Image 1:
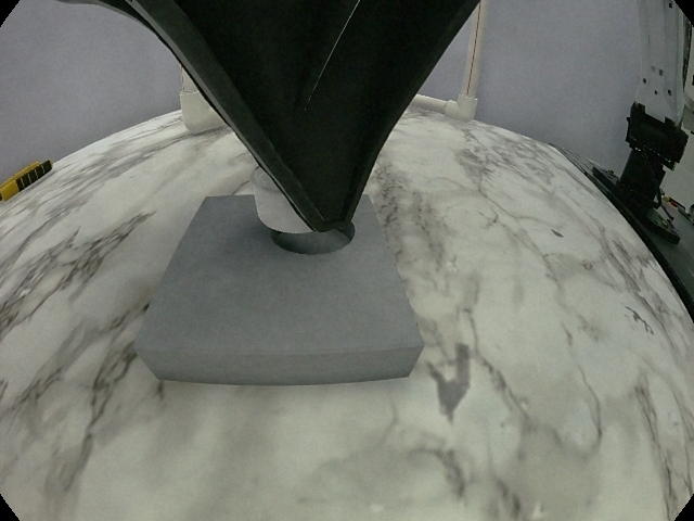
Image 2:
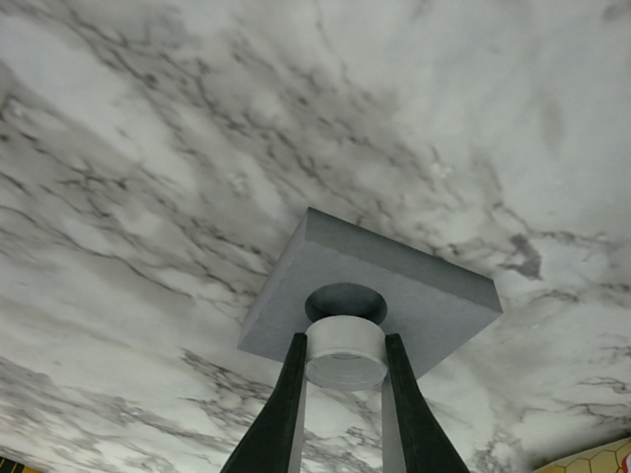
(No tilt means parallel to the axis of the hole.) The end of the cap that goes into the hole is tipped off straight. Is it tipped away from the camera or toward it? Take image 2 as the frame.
toward
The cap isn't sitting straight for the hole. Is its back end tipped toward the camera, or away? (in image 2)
Away
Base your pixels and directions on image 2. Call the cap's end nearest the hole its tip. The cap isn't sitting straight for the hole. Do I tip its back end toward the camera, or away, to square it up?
Toward
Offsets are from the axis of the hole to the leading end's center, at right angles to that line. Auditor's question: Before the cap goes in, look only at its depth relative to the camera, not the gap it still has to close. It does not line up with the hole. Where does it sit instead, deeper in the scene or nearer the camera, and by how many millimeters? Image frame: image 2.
Deeper in the scene, 4.3 mm
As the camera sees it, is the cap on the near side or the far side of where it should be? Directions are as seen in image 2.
the far side
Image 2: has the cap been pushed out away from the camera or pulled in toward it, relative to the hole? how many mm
pushed out away from the camera, 4.3 mm
